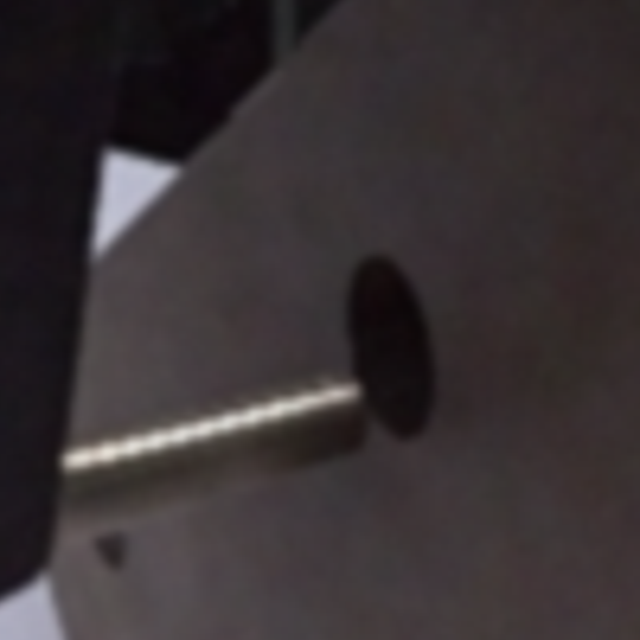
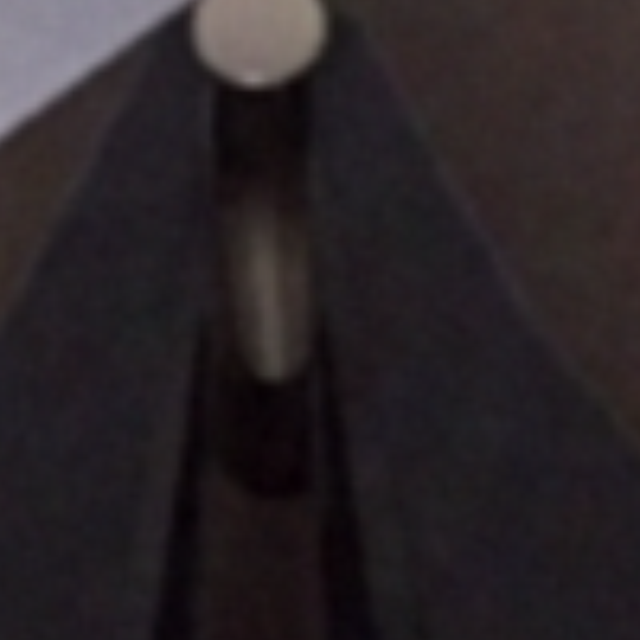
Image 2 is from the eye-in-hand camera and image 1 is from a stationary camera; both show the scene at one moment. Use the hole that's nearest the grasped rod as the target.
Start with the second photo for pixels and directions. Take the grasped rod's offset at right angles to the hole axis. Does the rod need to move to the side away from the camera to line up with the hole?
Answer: No

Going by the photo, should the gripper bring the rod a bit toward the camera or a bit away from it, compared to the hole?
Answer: A bit toward the camera, 3 mm.
